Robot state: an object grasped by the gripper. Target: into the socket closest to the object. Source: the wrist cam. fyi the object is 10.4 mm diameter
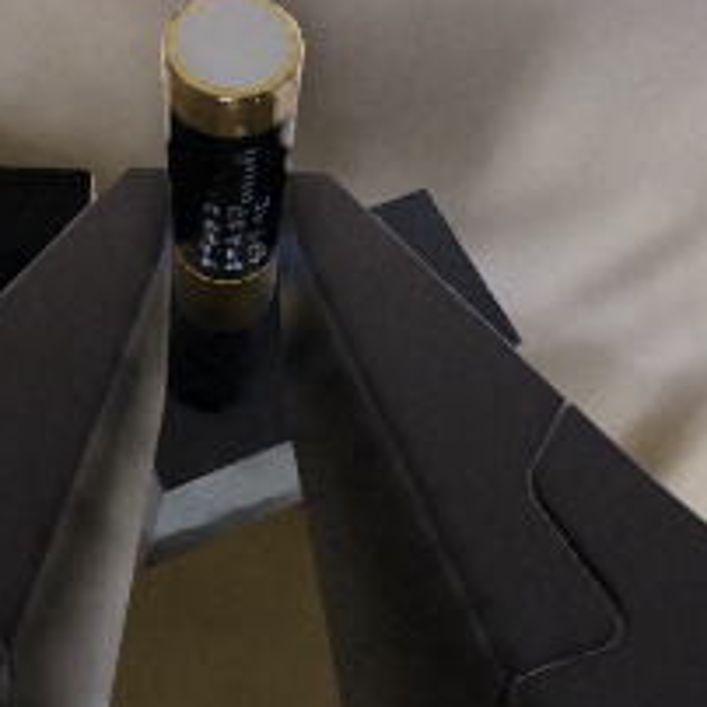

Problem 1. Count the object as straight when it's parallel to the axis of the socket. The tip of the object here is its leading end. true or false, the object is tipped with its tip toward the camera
false

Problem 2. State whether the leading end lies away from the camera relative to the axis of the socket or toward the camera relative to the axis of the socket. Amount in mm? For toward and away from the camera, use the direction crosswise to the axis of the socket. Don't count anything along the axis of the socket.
away, 4.4 mm
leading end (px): x=223, y=291
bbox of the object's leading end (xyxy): [174, 246, 272, 338]
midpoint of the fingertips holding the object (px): x=237, y=198
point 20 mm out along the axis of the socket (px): x=231, y=285
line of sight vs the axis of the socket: 21 degrees
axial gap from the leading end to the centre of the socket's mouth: 8.5 mm
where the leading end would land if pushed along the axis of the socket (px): x=214, y=321
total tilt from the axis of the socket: 6 degrees
